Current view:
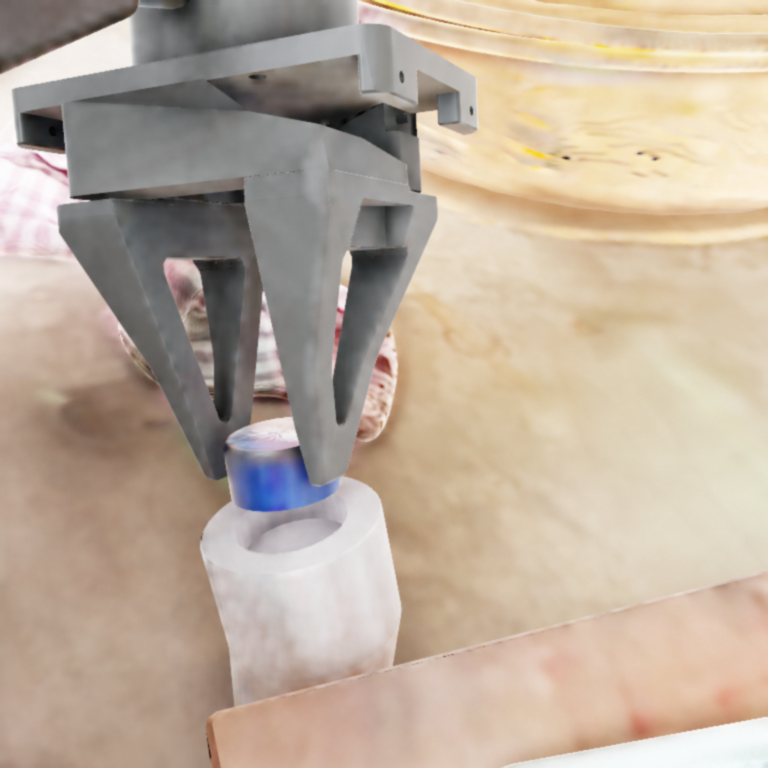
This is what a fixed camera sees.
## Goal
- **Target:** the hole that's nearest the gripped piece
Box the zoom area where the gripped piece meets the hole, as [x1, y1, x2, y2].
[150, 380, 390, 620]
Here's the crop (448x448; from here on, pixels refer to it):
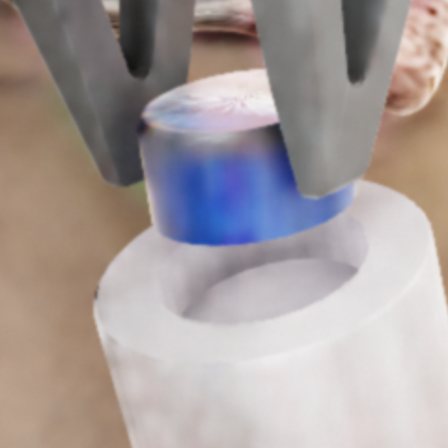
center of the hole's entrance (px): (262, 261)
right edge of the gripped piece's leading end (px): (356, 184)
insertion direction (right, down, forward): [0.16, 0.91, 0.38]
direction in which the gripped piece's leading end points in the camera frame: [0.12, 0.96, 0.26]
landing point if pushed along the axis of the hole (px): (264, 240)
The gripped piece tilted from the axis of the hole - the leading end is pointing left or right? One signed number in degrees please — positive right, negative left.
-4
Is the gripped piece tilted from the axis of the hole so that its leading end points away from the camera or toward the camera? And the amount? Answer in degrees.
toward, 7°
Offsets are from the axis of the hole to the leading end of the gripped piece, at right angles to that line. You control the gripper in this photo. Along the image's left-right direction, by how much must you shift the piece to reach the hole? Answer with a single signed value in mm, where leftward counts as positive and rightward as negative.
+1 mm
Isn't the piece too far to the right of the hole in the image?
Yes
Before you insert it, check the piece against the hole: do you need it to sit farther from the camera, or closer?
Closer
